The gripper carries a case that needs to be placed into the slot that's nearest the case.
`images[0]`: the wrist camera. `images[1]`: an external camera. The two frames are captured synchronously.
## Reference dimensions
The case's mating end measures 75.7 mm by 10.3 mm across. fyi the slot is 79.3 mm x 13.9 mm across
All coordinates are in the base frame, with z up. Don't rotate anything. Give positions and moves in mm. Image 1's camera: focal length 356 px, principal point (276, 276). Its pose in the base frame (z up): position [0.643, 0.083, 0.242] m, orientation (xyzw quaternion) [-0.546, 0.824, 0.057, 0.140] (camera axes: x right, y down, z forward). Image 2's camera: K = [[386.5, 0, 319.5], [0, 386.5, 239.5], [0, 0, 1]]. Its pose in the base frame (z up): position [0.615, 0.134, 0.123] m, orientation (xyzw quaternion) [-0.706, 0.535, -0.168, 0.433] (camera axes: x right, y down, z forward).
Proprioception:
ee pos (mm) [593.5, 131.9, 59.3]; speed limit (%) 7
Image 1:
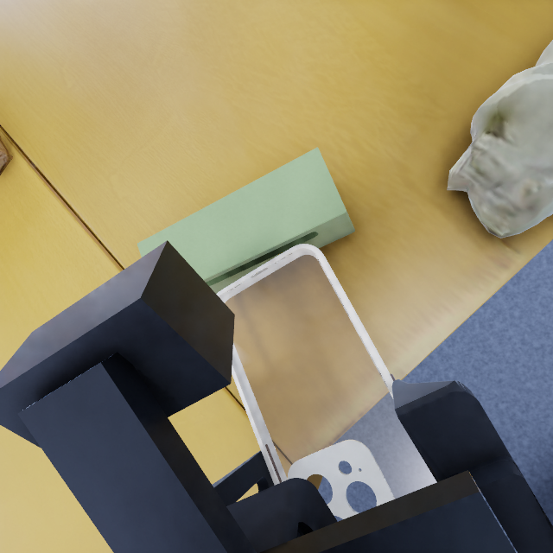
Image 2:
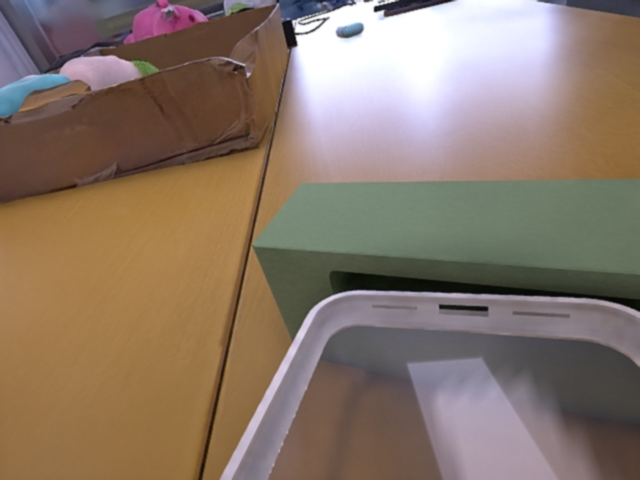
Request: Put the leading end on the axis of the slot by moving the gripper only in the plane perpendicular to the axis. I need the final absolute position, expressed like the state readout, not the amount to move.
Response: [593.5, 131.6, 54.4]
